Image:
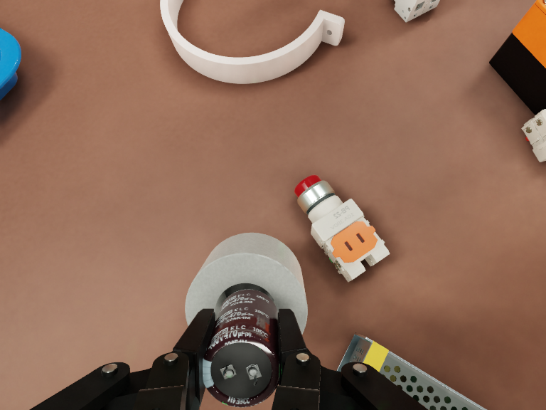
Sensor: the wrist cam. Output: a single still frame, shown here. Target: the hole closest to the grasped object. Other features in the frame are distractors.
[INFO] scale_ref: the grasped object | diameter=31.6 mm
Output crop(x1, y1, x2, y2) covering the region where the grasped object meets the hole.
crop(170, 250, 330, 410)
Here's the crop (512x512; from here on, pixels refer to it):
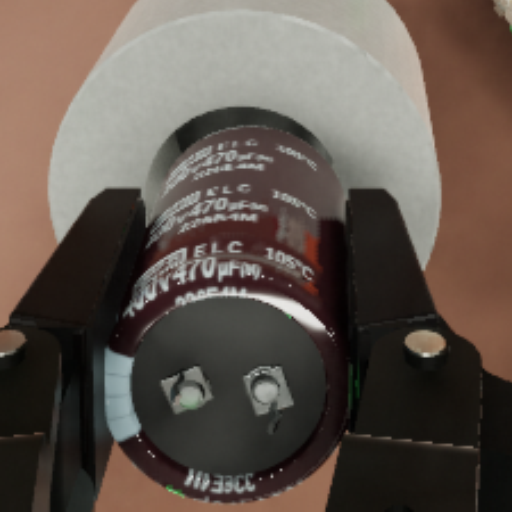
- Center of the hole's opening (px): (243, 199)
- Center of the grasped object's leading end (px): (252, 214)
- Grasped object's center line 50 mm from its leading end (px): (224, 409)
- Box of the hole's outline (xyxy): [145, 106, 342, 289]
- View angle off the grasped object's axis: 26.3°
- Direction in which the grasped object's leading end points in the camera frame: [-0.01, -0.13, 0.99]
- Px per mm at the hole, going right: 5.9
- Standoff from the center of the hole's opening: 6 mm
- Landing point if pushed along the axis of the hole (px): (255, 197)
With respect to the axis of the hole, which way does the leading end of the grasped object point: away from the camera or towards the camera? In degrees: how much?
Away, 3.2°
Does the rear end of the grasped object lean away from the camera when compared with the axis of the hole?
No
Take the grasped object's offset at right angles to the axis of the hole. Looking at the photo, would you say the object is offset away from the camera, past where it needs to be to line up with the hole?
No
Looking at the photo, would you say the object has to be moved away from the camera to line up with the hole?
Yes
